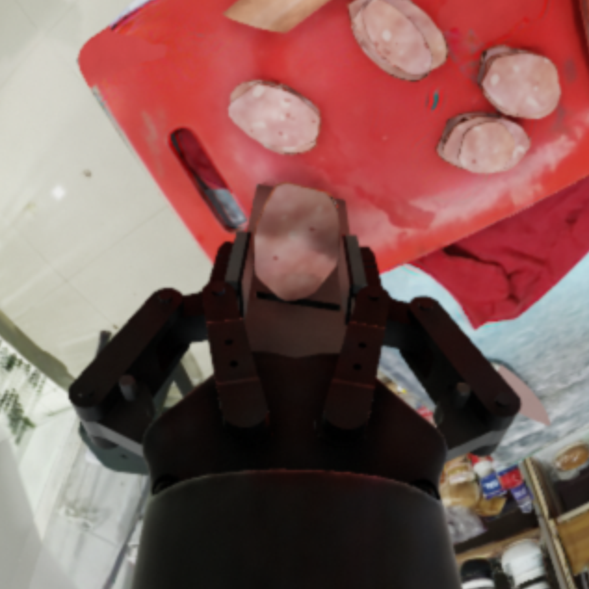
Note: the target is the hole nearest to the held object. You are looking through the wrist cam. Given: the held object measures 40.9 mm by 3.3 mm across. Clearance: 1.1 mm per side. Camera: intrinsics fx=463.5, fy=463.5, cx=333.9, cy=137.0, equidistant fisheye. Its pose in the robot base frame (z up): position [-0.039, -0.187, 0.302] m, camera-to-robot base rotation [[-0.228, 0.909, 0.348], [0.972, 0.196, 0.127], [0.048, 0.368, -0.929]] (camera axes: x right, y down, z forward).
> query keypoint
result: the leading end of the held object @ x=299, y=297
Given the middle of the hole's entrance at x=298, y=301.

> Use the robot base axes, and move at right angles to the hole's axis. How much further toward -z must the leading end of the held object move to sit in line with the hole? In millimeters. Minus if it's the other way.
1.7

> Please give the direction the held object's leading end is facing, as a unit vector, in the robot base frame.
[0.97, 0.23, -0.01]

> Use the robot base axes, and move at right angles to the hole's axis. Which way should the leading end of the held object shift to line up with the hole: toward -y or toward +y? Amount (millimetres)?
+y, 0.1 mm

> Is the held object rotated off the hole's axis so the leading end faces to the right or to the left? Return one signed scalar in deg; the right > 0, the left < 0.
12.7

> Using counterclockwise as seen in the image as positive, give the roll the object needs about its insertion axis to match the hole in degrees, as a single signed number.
-20.1

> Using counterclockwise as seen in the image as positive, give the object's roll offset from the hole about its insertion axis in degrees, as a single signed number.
20.1

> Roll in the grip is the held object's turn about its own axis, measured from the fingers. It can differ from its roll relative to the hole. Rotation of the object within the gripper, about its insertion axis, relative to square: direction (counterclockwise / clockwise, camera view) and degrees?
counterclockwise, 19.4°

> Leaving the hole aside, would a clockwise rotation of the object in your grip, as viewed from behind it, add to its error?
No

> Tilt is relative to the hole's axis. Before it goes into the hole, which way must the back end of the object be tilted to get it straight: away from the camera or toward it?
The back end must be tilted 2.7° away from the camera.

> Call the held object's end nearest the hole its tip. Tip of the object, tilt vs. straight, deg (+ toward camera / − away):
-2.7°

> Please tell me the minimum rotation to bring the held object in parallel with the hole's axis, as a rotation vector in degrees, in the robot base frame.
[0, -1, -13]

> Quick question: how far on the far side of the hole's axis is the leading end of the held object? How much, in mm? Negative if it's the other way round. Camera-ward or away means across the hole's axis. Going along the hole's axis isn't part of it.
-1.7

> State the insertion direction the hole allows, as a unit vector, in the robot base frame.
[1.00, 0.00, 0.00]
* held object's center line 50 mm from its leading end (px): x=295, y=210
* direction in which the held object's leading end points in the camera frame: [0.00, 0.93, 0.38]
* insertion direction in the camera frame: [-0.23, 0.91, 0.35]
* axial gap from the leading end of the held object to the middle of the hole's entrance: 4.1 mm
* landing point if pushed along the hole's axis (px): x=298, y=304
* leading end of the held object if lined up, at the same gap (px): x=299, y=295
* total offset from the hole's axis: 1.7 mm
